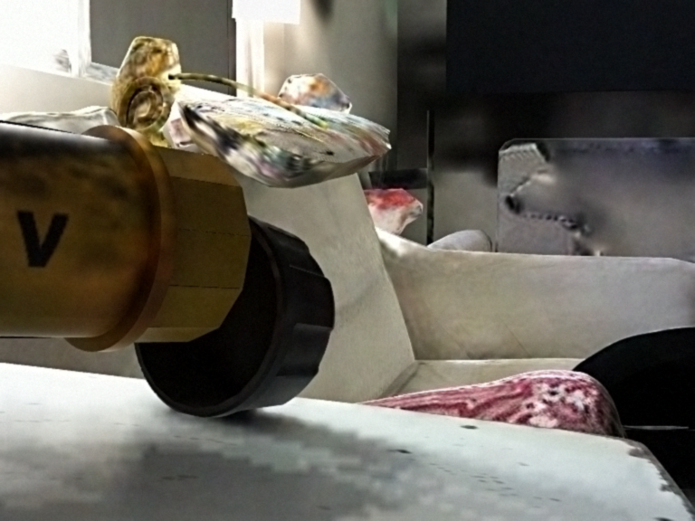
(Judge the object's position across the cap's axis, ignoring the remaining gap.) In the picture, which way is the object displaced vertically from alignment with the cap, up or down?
Up

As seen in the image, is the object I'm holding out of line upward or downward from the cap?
upward

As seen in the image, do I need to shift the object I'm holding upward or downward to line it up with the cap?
downward

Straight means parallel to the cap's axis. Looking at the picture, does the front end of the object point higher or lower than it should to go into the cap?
higher

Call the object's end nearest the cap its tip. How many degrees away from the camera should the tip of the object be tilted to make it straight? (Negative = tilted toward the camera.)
7°

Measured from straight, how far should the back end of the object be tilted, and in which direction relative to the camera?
7°, toward the camera
